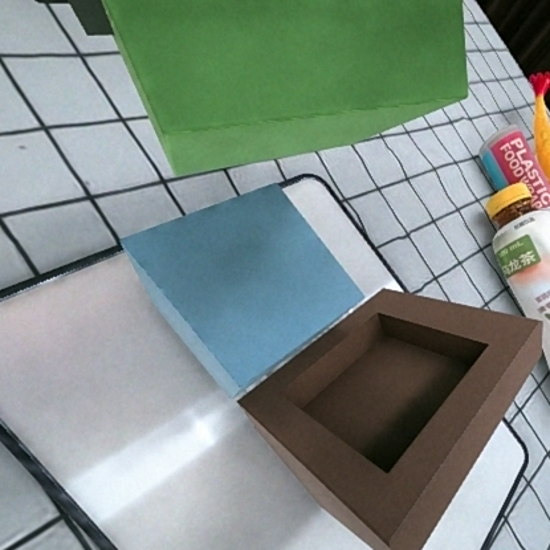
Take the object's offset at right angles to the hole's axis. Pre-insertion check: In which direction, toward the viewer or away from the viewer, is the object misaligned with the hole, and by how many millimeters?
Toward the viewer, 4.0 mm
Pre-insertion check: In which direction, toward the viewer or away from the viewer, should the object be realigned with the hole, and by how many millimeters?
Away from the viewer, 4.0 mm
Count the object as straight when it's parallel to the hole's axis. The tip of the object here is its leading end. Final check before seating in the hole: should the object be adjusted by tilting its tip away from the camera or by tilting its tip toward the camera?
It should be adjusted by tilting its tip 7° away from the camera.
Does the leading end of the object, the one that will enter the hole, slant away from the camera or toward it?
toward
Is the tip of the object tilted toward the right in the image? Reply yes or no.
no
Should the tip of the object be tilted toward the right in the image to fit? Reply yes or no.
yes
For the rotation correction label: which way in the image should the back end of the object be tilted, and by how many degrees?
Left, 4°
